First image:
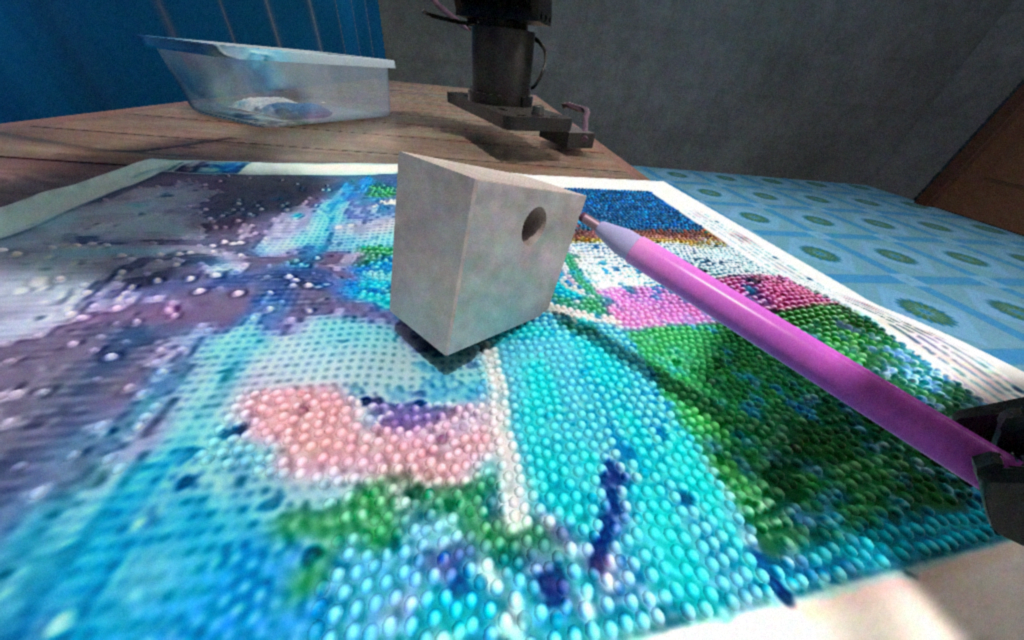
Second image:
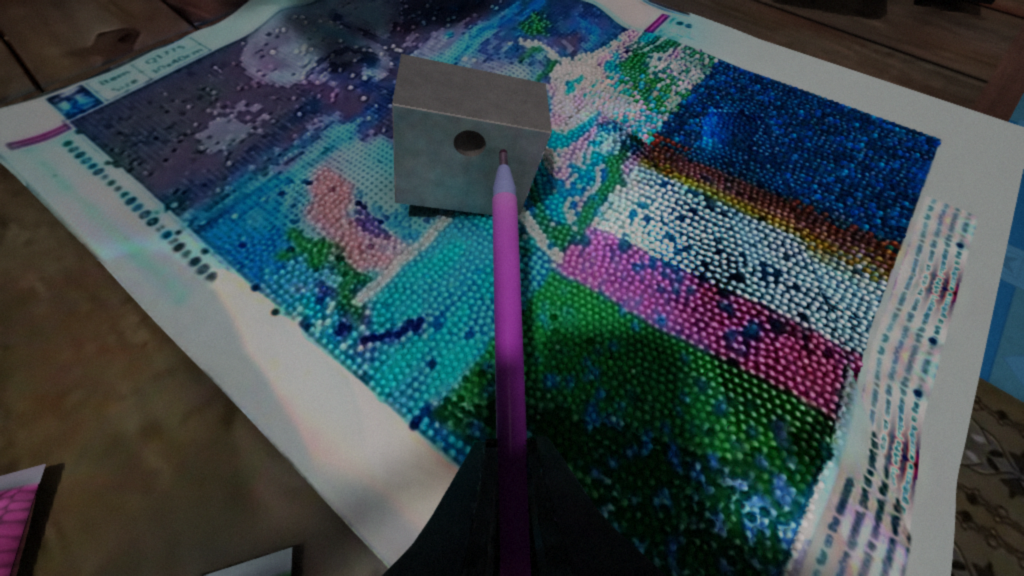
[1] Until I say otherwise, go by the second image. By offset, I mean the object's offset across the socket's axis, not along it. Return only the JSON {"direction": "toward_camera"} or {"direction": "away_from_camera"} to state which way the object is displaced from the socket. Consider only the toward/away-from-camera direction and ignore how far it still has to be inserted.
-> {"direction": "toward_camera"}

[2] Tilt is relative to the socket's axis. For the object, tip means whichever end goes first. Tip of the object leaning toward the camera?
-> Yes

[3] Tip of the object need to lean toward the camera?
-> No

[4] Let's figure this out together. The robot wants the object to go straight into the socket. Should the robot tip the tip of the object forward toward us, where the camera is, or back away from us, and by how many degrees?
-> Back away from us, 11 degrees.

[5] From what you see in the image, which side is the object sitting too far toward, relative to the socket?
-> The right

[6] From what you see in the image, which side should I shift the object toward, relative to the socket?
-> The left
